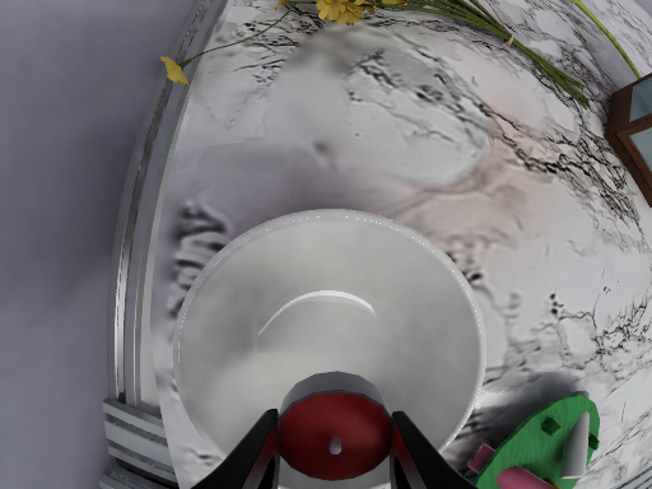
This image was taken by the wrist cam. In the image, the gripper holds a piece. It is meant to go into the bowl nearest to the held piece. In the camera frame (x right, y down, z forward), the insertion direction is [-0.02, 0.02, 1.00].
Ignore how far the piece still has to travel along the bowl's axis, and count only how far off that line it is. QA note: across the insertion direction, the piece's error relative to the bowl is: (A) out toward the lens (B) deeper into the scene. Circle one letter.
B

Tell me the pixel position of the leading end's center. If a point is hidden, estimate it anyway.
(334, 418)

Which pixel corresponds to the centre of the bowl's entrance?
(332, 383)

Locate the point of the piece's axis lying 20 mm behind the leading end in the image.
(335, 451)

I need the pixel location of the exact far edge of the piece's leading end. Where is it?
(337, 457)

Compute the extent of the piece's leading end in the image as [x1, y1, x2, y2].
[280, 371, 387, 457]

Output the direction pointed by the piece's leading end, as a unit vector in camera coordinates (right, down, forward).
[0.00, 0.01, 1.00]

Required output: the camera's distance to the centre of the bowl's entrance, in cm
10.7 cm

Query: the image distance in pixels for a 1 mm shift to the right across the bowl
2.9

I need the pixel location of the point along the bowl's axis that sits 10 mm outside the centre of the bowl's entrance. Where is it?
(334, 396)

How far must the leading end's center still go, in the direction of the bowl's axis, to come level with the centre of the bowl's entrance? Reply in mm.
1.3 mm

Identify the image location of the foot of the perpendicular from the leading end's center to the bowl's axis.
(332, 385)

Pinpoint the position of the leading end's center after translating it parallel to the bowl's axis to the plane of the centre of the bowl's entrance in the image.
(334, 416)
